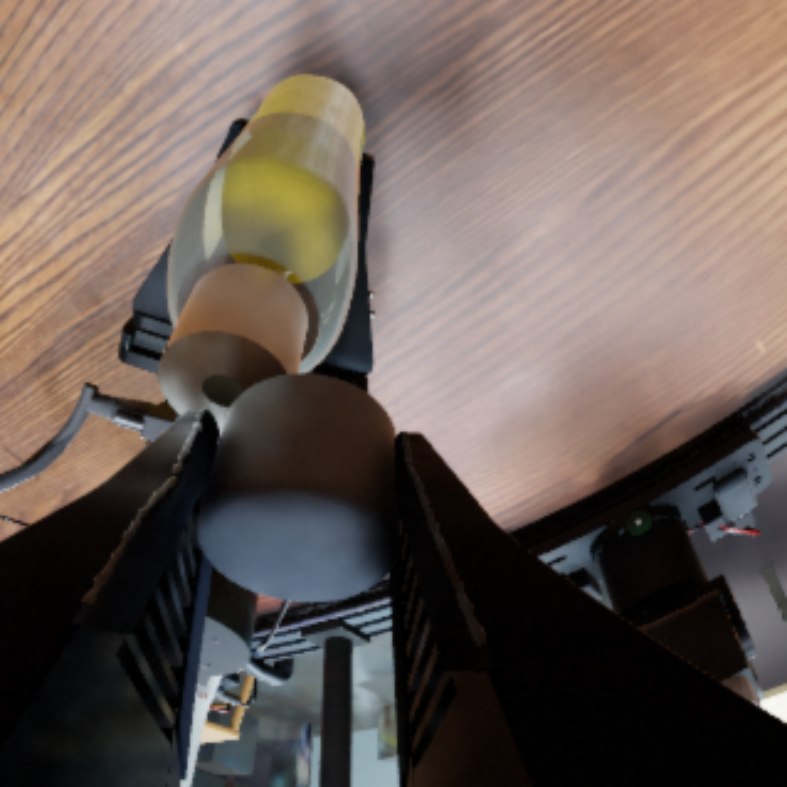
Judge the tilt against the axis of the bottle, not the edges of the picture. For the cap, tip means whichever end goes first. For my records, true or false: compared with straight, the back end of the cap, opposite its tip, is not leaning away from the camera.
True
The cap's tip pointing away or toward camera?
away
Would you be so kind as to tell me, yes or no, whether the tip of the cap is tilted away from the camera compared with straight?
Yes
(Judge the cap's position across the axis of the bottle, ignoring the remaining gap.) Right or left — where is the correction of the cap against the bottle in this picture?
Left
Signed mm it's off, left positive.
-17.8 mm
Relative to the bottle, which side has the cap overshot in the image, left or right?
Right
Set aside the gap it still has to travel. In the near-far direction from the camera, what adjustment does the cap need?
Move it nearer the camera.
